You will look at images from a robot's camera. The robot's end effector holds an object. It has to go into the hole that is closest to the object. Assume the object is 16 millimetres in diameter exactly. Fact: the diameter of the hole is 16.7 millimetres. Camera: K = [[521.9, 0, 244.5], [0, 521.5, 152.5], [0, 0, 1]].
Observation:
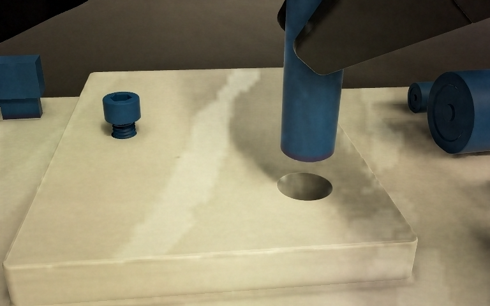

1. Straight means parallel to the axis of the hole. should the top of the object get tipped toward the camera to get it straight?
no
